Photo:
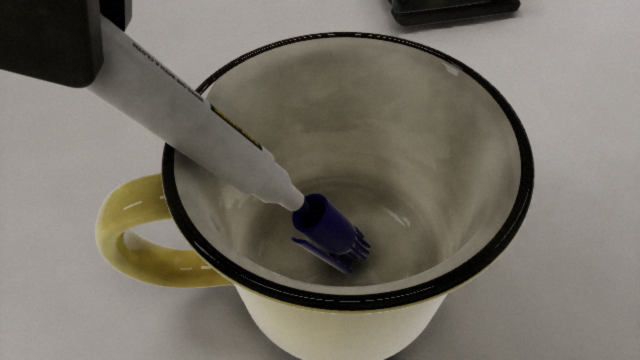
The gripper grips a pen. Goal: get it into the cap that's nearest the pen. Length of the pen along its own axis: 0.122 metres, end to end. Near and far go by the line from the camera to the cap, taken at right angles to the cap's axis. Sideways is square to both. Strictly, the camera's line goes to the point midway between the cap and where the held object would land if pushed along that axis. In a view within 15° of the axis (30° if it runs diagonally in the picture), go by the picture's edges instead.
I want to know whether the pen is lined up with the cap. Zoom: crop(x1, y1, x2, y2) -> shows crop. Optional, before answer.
crop(240, 170, 340, 270)
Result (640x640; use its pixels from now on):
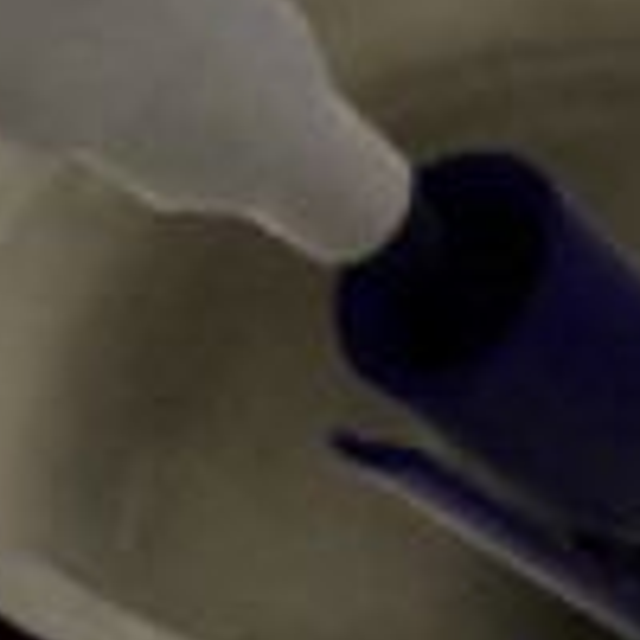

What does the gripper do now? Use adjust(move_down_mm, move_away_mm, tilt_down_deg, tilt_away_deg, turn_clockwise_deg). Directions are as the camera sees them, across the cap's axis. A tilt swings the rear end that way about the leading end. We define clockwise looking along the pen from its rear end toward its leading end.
adjust(0.0, 0.0, -2, -1, 0)

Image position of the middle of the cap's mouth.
x=444, y=268

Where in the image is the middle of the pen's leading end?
x=436, y=262

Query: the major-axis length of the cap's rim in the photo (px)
231 px

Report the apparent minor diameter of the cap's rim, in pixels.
167 px

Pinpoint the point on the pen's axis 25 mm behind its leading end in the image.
x=148, y=49

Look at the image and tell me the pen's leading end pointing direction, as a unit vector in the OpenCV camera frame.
[0.55, 0.48, 0.69]

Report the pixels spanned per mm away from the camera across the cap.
12.7

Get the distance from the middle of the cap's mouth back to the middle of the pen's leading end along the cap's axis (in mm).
0.8 mm

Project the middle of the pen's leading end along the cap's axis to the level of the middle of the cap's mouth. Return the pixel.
x=444, y=269

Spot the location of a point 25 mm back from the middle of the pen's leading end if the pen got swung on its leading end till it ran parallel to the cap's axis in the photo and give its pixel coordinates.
x=165, y=40
